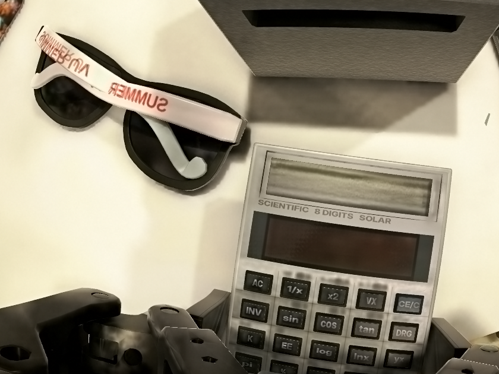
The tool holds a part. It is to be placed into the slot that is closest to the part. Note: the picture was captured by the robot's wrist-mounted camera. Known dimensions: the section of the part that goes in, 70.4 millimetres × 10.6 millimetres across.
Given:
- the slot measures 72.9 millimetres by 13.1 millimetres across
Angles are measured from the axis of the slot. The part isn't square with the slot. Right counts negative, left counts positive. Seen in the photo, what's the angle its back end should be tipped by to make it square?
-5.2°

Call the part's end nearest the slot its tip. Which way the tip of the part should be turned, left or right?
It should be turned to the left.

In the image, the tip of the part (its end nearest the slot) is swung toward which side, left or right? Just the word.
right

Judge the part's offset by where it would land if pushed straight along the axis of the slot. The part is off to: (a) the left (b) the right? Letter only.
b

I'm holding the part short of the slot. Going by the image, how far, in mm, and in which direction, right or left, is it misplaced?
1.8 mm, right

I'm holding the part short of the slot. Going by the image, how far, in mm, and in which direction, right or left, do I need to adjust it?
1.8 mm, left

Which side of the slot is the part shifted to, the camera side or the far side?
The far side, 22.0 mm.

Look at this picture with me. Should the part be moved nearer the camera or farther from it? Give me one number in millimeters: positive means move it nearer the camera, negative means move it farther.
+22.0 mm

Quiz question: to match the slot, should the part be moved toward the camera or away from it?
Toward it
